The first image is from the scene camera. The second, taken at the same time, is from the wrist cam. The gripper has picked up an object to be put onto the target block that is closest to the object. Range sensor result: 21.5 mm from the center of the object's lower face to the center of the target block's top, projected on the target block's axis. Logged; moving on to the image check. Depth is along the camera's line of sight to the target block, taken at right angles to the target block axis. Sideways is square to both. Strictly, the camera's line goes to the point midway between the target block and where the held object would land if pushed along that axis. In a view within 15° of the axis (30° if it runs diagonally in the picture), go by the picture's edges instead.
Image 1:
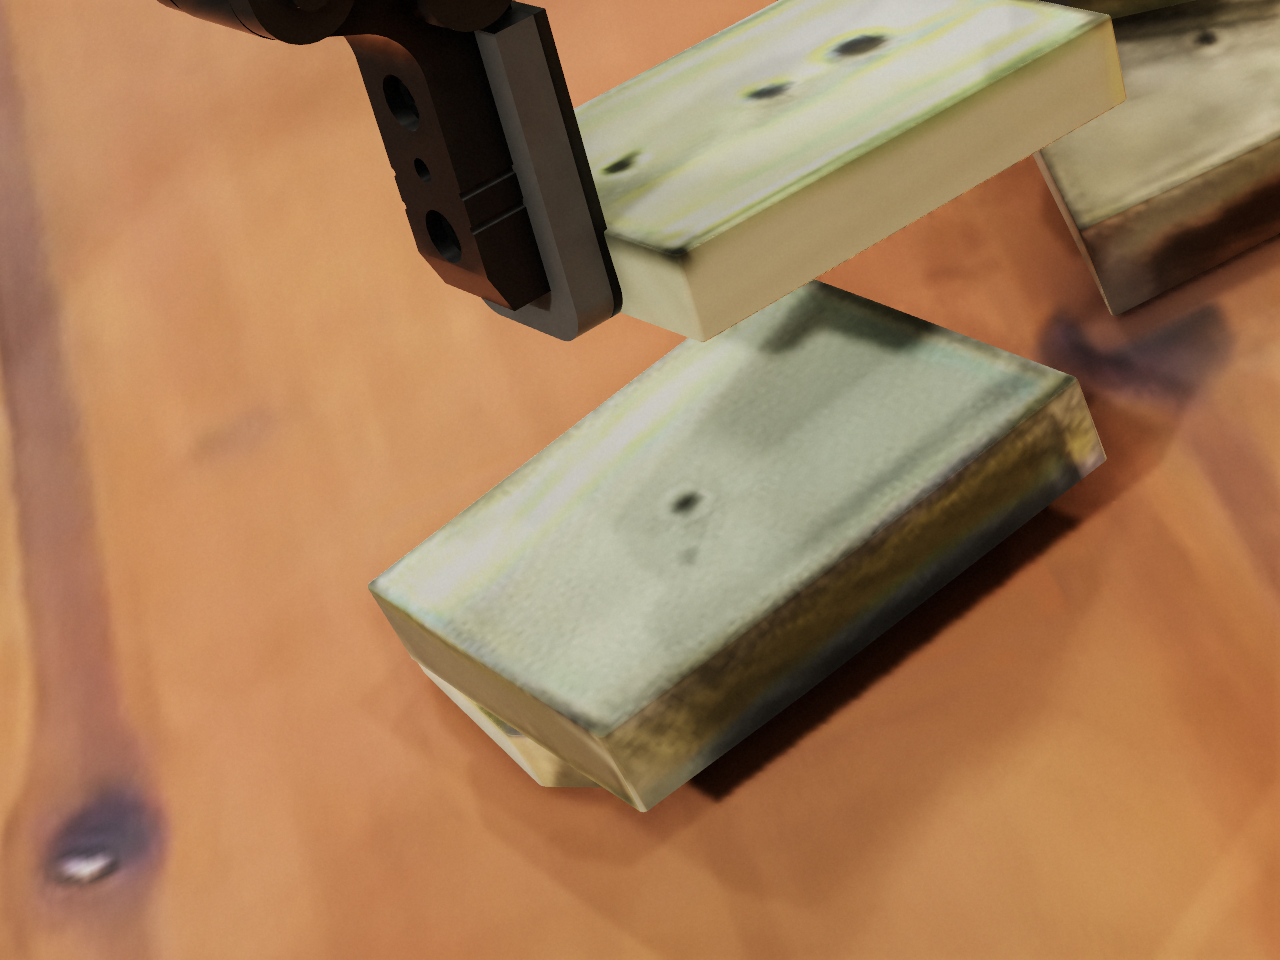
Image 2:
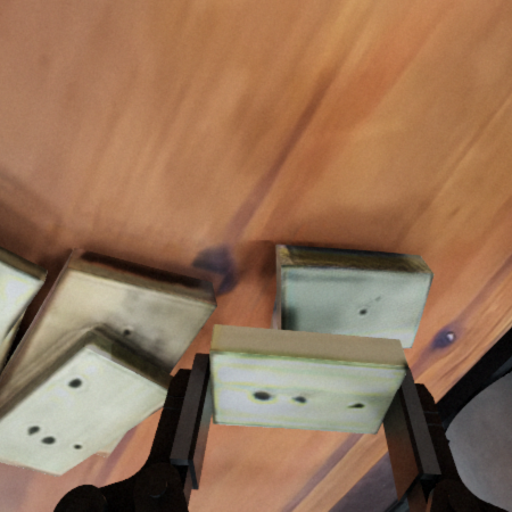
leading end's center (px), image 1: (796, 178)
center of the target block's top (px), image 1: (711, 483)
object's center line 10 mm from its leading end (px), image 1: (777, 100)
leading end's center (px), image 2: (299, 370)
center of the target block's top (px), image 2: (355, 312)
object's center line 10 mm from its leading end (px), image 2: (300, 395)
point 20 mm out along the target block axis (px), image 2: (374, 346)
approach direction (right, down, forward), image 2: [-0.20, -0.51, 0.84]
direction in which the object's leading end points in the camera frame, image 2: [0.03, -0.61, 0.80]
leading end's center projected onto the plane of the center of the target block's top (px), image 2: (287, 329)
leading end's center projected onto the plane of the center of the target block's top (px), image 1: (849, 308)

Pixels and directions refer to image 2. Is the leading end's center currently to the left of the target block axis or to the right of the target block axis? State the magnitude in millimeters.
left, 30.0 mm

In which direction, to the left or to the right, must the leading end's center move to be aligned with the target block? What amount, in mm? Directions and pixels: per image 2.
right, 30.0 mm

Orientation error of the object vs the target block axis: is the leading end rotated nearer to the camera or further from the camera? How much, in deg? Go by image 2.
nearer, 1°

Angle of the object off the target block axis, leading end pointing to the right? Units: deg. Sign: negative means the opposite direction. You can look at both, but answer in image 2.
15

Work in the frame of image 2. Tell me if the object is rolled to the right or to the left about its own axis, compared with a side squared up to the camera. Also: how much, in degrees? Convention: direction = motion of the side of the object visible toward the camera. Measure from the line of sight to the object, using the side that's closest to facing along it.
right, 7°

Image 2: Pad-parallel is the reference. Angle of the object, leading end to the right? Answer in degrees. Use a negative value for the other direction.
0
